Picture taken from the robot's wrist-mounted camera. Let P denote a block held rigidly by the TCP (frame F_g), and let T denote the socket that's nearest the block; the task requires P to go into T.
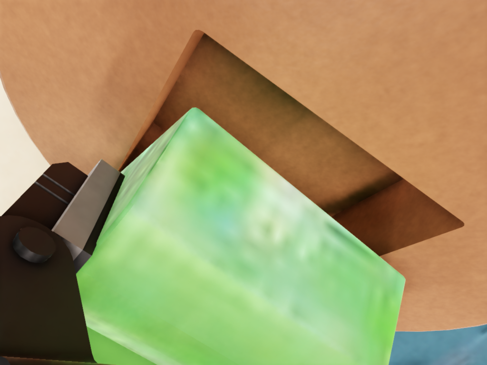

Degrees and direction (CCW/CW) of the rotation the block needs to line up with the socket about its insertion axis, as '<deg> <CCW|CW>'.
8 CCW

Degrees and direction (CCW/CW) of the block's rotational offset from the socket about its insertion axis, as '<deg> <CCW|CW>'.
8 CW

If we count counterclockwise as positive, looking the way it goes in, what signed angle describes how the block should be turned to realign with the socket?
8°

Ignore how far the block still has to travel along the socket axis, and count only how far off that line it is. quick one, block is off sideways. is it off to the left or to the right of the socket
to the left

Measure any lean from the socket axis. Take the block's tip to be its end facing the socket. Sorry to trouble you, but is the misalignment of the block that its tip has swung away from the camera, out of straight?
No

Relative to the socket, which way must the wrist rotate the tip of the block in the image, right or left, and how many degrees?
Left, 2 degrees

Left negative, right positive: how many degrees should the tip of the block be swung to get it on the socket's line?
-2°

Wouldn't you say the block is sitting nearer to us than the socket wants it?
No
